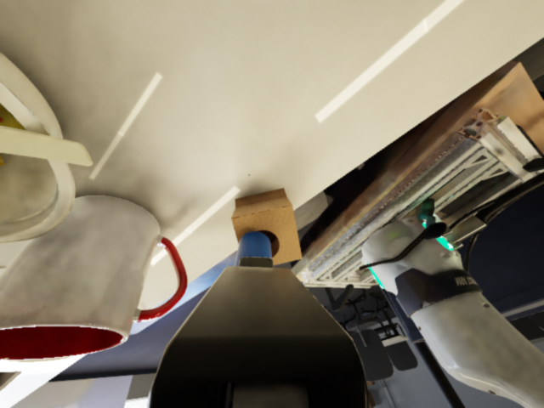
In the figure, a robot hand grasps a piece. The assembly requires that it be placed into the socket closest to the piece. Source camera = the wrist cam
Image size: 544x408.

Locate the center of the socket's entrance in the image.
x=263, y=245
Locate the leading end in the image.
x=254, y=245
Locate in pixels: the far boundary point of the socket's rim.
x=263, y=260
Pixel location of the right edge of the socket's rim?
x=279, y=245
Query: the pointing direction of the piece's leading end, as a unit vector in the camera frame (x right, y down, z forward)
[-0.05, -0.32, 0.95]
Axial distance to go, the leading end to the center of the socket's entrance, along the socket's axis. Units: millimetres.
1.1 mm
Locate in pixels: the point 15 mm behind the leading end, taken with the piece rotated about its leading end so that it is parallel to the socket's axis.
x=254, y=253
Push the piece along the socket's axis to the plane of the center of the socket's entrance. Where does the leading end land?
x=254, y=245
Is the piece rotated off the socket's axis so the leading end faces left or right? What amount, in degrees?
Right, 1 degree
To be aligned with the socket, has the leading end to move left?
No
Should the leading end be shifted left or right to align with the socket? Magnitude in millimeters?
Right, 7.8 mm
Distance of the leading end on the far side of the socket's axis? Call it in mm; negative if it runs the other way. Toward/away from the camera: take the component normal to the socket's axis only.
-0.8
